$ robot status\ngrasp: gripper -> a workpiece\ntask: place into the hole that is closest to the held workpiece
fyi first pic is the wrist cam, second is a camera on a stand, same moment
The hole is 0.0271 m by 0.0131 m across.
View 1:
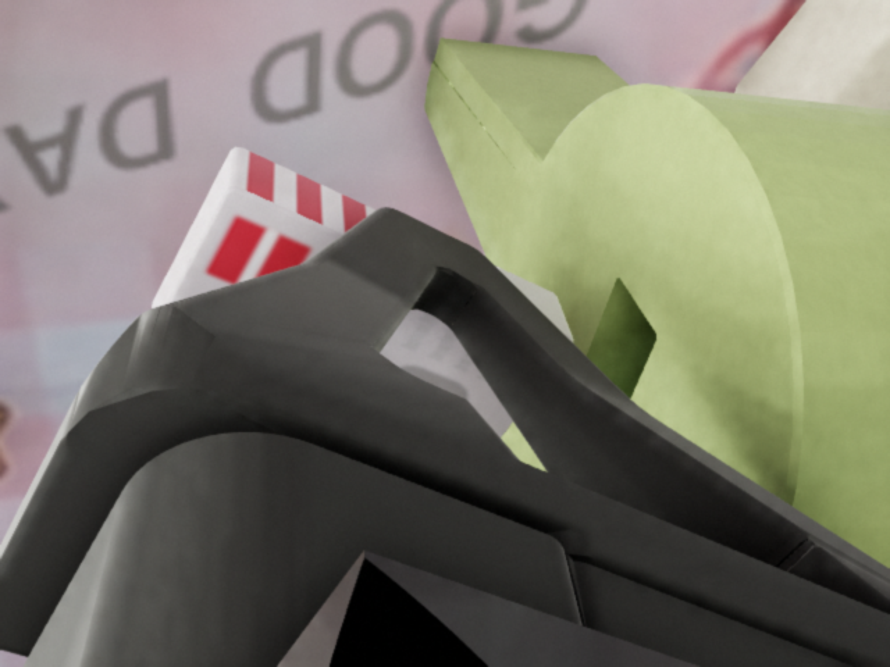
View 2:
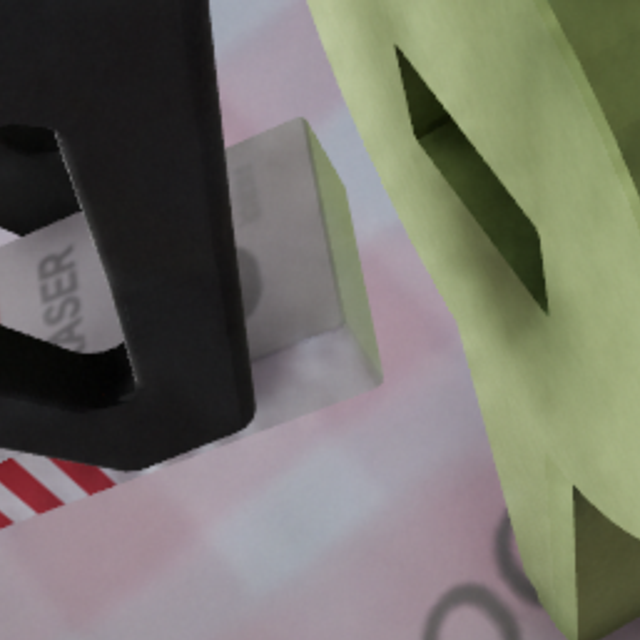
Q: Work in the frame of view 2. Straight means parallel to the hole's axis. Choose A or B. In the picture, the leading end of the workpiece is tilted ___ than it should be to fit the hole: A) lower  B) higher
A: A
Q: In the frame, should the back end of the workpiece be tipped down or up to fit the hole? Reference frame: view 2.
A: down
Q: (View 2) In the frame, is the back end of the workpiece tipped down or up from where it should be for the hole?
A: up
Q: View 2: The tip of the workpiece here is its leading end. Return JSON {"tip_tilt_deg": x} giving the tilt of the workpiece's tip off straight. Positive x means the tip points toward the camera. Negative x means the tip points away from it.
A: {"tip_tilt_deg": 19.5}
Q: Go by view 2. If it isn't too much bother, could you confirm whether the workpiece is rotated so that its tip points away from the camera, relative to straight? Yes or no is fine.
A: No
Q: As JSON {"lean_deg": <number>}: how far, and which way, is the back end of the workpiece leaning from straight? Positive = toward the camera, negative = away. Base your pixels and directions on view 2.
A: {"lean_deg": -19.5}
